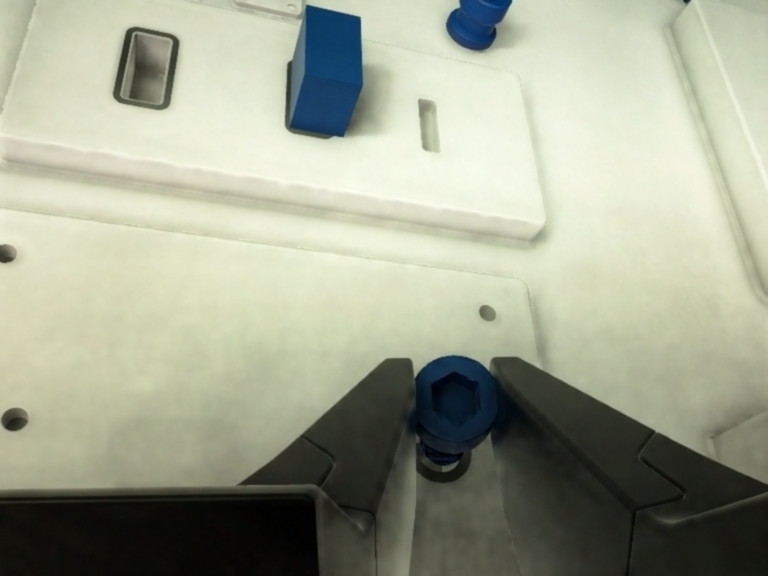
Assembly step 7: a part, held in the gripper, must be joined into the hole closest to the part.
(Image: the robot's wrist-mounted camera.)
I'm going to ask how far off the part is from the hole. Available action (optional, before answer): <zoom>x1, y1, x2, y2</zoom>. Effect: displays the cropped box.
<zoom>370, 310, 610, 550</zoom>
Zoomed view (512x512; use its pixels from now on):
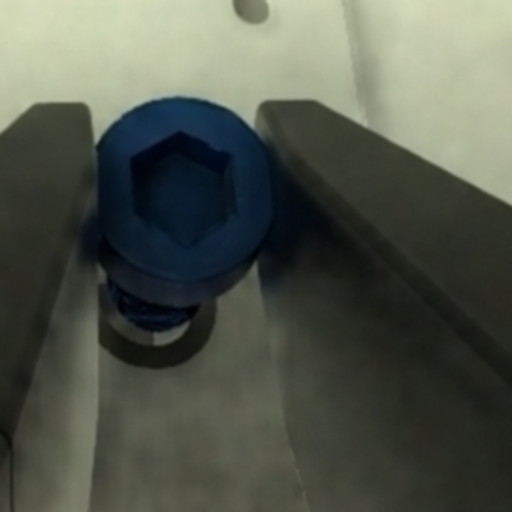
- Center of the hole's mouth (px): [146, 293]
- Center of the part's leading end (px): [156, 282]
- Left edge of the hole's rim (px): [96, 288]
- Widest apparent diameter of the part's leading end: 101 px
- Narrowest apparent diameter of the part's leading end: 97 px
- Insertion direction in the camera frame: [-0.29, 0.51, 0.81]
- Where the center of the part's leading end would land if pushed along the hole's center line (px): [140, 296]
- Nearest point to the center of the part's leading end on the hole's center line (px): [161, 279]
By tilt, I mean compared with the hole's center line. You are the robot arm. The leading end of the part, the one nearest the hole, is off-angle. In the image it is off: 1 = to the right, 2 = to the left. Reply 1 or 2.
1
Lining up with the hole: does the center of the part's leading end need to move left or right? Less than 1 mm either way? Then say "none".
none
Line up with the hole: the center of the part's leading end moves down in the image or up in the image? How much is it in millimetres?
Up, 0.3 mm
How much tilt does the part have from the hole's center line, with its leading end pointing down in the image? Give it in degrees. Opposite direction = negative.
-7.6
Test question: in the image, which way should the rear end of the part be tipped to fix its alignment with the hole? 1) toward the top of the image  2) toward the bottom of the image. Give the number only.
1
